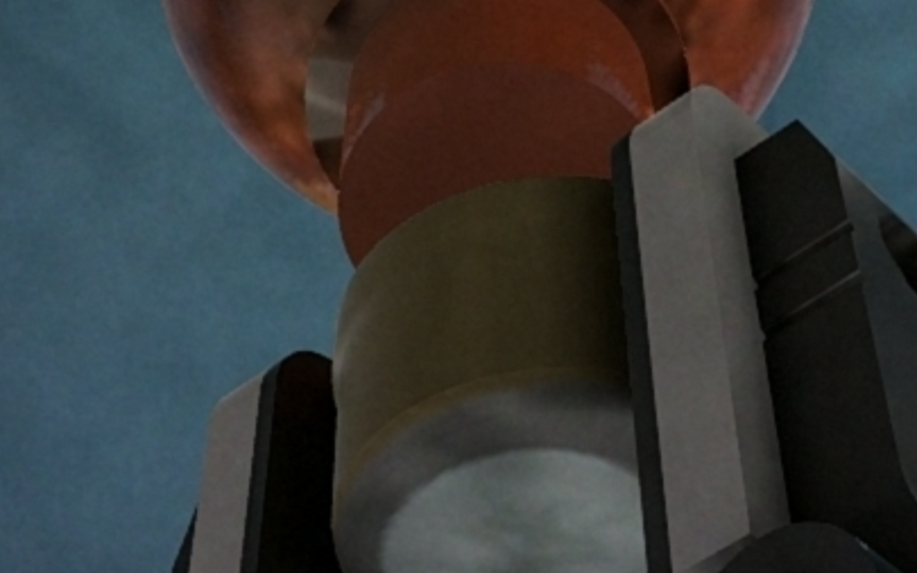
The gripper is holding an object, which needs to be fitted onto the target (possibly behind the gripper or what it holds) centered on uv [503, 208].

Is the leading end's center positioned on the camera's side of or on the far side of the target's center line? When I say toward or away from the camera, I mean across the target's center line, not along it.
Far side
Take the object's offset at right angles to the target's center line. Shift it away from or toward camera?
Toward
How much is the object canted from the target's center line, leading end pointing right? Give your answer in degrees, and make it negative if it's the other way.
2
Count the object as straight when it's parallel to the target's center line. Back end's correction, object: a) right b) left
a
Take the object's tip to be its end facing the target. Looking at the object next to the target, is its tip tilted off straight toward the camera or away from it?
Its tip is tilted off toward the camera.
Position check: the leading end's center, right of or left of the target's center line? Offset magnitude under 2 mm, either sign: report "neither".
Right
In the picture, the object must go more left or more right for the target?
More left
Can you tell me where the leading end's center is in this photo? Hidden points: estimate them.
(557, 336)
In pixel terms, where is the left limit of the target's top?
(336, 220)
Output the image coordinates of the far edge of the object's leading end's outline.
(566, 480)
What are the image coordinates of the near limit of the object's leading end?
(547, 173)
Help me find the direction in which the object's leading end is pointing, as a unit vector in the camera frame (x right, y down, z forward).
[-0.07, -0.62, 0.78]
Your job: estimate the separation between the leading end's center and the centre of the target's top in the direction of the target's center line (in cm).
1.5 cm
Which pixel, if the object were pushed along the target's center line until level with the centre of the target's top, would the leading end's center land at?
(548, 224)
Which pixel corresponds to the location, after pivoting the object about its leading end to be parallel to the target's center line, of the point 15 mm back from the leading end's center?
(568, 470)
